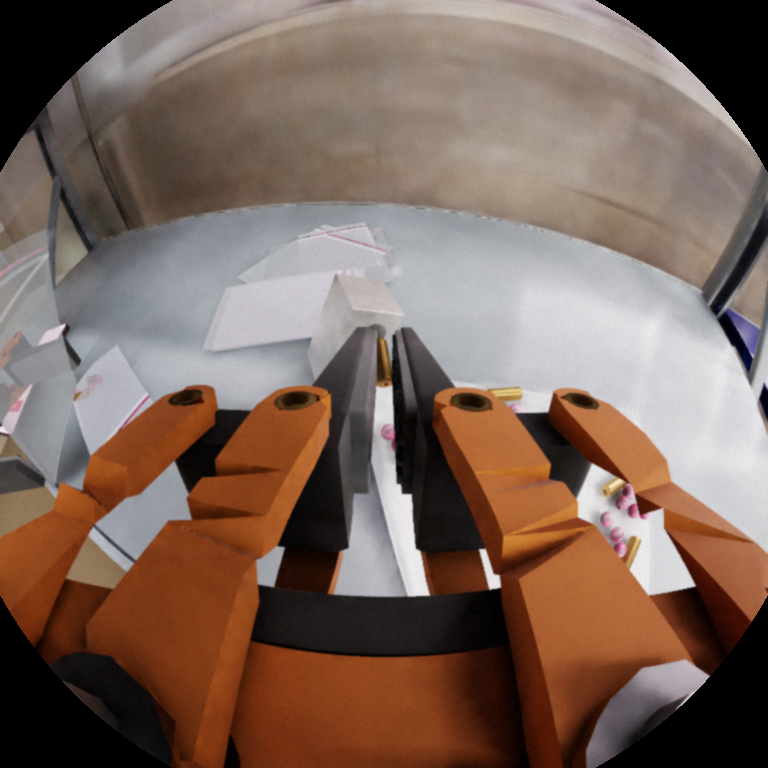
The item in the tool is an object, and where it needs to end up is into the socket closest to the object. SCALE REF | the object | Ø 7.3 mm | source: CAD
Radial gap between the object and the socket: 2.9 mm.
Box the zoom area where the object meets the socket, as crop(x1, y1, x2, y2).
crop(320, 290, 450, 420)
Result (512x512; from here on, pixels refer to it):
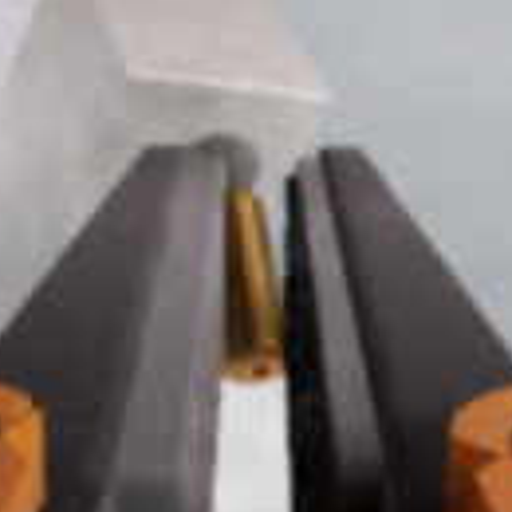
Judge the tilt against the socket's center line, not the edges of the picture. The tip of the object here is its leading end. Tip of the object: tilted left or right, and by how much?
Right by 14°
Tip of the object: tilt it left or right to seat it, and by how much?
Left by 14°
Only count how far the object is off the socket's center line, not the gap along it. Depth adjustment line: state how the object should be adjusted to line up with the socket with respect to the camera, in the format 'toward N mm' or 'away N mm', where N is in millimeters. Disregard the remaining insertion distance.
away 5.5 mm
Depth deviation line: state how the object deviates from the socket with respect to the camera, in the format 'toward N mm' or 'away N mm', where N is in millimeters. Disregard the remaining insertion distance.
toward 5.5 mm
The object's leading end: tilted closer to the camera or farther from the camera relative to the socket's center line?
closer
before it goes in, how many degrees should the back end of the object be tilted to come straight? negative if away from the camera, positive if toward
+6°
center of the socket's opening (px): (206, 178)
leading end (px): (227, 205)
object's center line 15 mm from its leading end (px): (249, 332)
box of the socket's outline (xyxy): [150, 134, 260, 220]
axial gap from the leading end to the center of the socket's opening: 9.5 mm
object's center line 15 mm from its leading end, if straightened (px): (280, 312)
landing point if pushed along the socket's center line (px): (197, 145)
